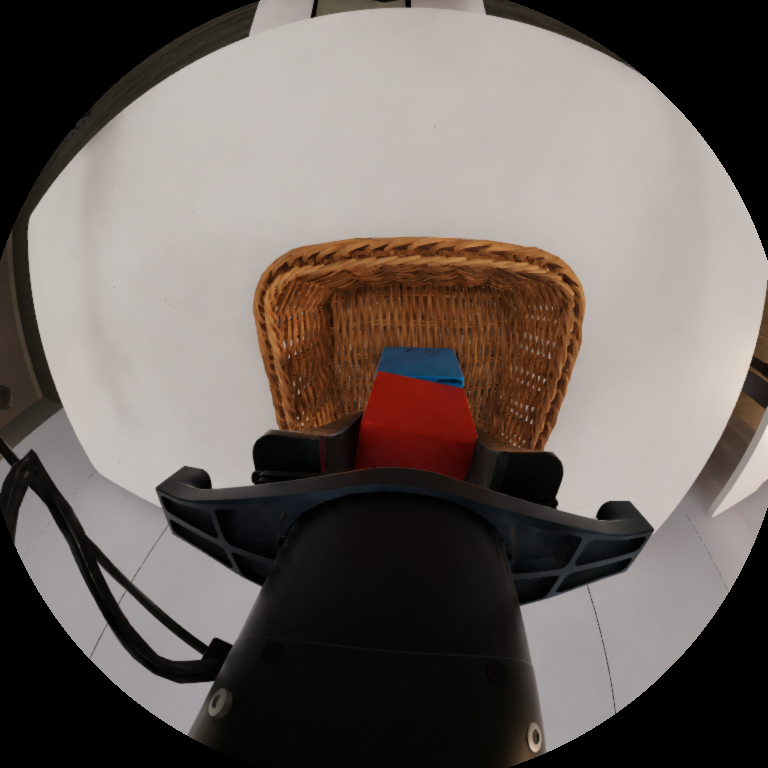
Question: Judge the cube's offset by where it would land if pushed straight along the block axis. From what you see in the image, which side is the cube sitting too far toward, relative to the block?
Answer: The left

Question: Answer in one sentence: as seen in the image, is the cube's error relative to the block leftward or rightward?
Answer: Its error is leftward.

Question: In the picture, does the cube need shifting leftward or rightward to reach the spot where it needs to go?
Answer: It needs shifting rightward.

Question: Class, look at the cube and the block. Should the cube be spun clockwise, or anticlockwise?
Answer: anticlockwise
